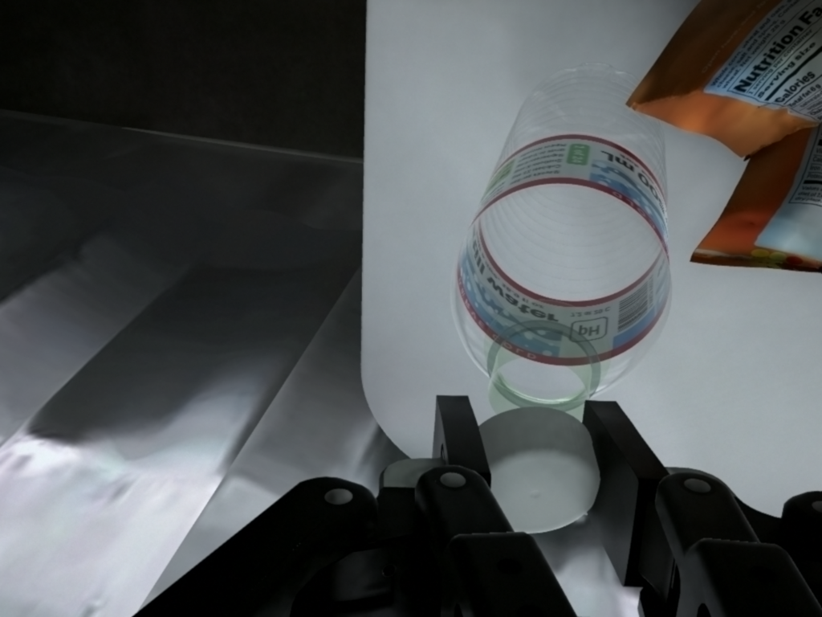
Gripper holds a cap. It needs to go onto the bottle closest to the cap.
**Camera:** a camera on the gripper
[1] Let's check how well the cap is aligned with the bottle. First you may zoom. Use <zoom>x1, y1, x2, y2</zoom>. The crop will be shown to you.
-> <zoom>360, 250, 710, 600</zoom>
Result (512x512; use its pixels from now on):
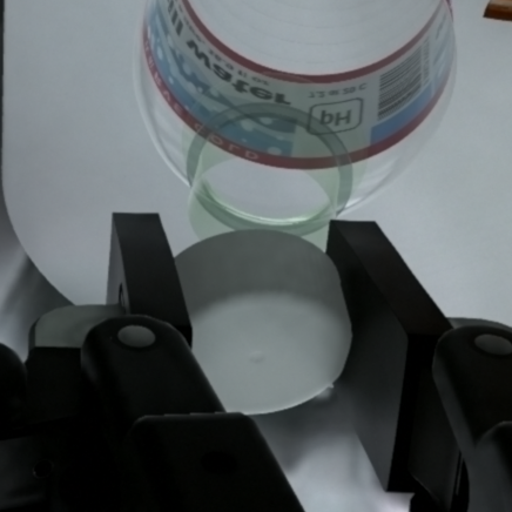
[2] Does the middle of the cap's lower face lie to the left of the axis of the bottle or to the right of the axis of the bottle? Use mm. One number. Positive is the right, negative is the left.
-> 0.3
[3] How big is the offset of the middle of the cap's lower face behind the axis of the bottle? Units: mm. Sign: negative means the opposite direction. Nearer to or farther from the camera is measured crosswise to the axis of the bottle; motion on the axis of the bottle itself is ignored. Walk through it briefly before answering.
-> Leading end at [245, 297], bottle at [267, 176]
Gap along the axis ≈ 32.7 mm
Pushed straight on, it lands at [271, 165]
Its miss has a component of 11.3 px toward the viewer
Scale that way ≈ 4.68 px/mm
Offset = 11.3 / 4.68 = 2.4 mm
Answer: -2.4
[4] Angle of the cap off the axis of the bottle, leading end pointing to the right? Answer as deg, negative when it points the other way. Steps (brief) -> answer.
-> Leading end at [245, 297]
10 mm back along its center line: [255, 351]
If it were straight, that would be at [235, 346]
The difference has a component of 20.4 px to the right
At about 7.33 px/mm, that's 20.4 / 7.33 = 2.8 mm
Its tail end leans asin(2.8 / 10) = 16° that way, so its leading end points to the left
Answer: -16
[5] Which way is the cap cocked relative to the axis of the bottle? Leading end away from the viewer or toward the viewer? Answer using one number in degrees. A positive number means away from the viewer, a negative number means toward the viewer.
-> -3
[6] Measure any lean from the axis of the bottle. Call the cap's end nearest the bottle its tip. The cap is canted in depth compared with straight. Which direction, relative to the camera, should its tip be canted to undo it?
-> Away from the camera
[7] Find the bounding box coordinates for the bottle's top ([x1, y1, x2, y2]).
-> [185, 106, 353, 240]
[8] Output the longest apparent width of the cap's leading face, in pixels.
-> 189 px
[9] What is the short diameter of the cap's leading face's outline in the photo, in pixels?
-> 127 px
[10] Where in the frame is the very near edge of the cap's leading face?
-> [260, 229]
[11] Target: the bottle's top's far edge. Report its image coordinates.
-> [255, 238]
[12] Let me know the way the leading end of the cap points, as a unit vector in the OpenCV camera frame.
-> [-0.02, -0.60, 0.80]
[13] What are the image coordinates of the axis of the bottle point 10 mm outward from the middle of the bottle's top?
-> [260, 212]
